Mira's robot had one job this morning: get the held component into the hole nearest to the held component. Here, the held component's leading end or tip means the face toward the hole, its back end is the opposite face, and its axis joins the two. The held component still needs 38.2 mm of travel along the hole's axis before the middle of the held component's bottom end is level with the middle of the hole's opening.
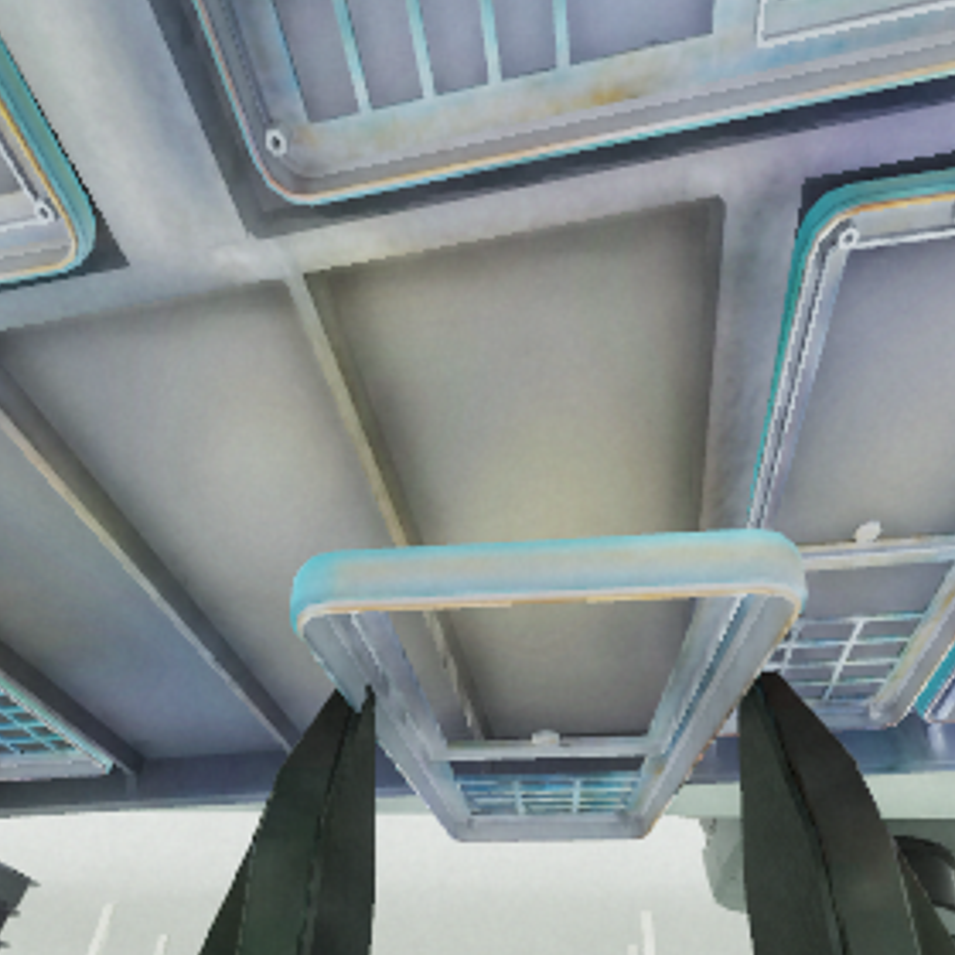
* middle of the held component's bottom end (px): (545, 739)
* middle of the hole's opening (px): (558, 594)
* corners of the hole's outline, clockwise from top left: (298, 274), (732, 179), (683, 747), (489, 760)
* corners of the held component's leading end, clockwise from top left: (283, 545), (810, 517), (644, 812), (453, 815)
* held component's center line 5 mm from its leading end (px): (545, 763)
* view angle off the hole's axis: 46°
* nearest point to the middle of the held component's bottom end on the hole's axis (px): (562, 737)
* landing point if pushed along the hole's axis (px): (544, 596)
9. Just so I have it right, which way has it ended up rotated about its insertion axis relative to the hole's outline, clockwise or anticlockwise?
Clockwise
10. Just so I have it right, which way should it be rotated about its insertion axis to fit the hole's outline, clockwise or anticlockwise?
Anticlockwise
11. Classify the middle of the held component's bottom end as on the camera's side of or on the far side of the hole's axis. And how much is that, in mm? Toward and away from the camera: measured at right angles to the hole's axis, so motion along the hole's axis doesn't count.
far side, 0.3 mm
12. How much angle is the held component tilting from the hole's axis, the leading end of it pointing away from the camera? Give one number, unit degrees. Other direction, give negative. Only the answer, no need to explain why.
-13
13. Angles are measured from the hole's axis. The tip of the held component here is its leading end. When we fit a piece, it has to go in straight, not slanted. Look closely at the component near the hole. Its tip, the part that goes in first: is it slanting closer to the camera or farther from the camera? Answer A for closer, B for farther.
A
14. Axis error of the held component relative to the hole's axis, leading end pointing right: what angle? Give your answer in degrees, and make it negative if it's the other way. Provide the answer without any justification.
-1
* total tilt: 13°
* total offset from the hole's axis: 3.3 mm
